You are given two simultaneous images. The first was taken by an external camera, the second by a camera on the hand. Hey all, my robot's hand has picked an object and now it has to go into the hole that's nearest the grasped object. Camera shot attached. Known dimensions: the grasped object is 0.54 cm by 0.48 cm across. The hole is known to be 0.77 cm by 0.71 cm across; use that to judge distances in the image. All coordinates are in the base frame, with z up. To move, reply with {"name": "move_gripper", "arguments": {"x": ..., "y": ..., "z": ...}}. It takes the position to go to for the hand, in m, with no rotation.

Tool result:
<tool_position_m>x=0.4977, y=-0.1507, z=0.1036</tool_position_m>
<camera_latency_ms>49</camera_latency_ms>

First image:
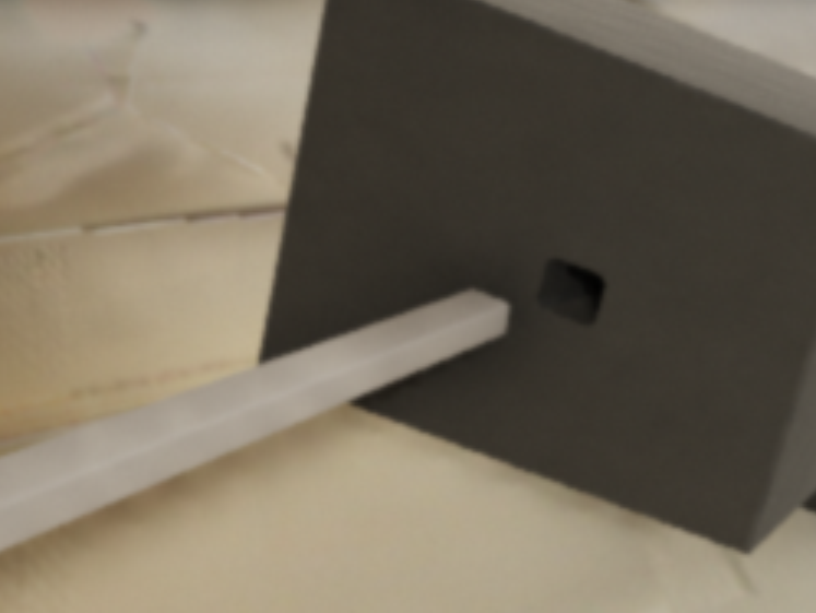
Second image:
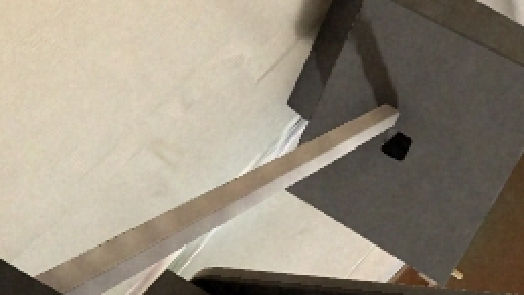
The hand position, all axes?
x=0.4977, y=-0.1507, z=0.1036
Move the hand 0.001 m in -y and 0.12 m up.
{"name": "move_gripper", "arguments": {"x": 0.4977, "y": -0.1517, "z": 0.2236}}
